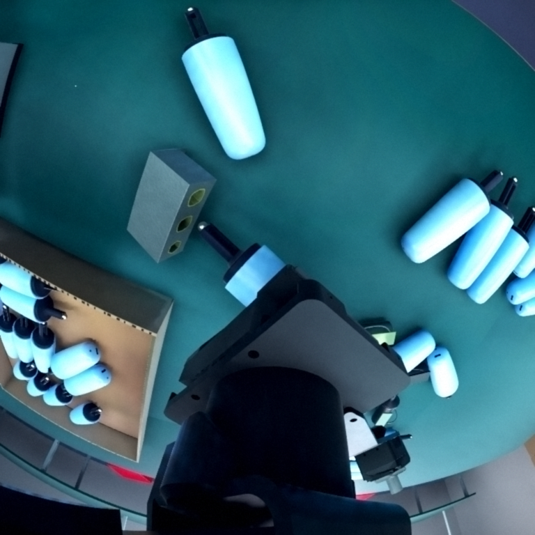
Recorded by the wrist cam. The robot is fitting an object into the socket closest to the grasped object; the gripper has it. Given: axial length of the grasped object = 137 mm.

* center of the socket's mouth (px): (184, 224)
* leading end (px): (199, 223)
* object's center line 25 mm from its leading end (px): (224, 247)
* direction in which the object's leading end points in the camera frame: [-0.73, -0.68, 0.00]
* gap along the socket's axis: 9.3 mm
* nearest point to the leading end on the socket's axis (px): (192, 231)
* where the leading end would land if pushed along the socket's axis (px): (190, 215)
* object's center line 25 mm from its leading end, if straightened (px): (224, 246)
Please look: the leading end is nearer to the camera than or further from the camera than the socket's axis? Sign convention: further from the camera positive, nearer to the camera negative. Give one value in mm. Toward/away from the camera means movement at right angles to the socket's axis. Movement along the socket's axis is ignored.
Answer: -1.6
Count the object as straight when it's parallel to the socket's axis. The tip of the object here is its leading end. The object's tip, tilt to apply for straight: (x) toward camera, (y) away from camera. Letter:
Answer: y
